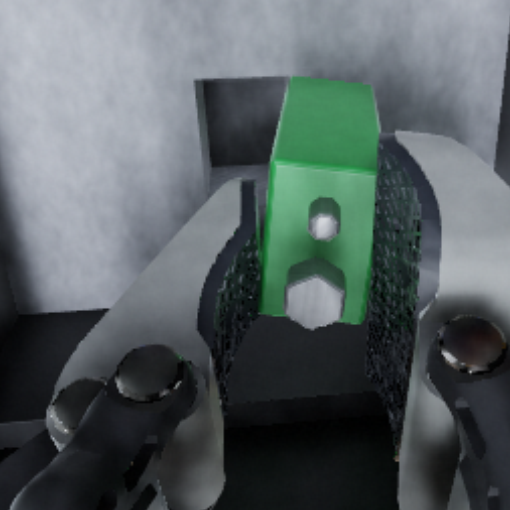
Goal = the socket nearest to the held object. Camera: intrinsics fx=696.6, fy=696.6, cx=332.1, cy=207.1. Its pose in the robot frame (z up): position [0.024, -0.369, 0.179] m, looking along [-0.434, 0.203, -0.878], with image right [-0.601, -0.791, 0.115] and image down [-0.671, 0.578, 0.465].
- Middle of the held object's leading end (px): (324, 142)
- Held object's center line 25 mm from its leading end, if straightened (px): (337, 190)

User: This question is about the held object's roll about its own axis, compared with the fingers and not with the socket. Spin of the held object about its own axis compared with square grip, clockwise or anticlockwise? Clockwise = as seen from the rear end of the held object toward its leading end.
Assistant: Clockwise

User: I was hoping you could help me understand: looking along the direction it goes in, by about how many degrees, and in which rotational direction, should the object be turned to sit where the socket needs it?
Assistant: 7° counterclockwise

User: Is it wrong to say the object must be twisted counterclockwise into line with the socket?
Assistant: No

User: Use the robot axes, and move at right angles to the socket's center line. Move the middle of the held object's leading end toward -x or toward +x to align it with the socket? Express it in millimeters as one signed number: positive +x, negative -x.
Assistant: 10.0
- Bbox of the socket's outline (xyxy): [192, 75, 294, 209]
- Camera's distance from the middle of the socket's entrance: 16.3 cm
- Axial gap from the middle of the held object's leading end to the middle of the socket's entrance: 2.8 mm
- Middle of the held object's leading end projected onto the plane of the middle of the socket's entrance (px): (322, 137)
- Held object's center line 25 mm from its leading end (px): (322, 186)

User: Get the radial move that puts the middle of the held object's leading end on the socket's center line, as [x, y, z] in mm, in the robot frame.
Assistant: [10.0, 14.8, 0.0]

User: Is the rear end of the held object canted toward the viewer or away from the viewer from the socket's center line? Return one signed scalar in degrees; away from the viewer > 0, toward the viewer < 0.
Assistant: -3

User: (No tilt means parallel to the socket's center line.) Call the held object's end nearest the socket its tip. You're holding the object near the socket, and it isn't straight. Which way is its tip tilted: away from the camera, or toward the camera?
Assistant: away
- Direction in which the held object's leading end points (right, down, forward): [0.00, -0.44, 0.90]
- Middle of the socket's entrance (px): (246, 144)
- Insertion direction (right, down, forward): [-0.11, -0.47, 0.88]

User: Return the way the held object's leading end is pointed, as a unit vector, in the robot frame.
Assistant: [-0.10, -0.07, -0.99]
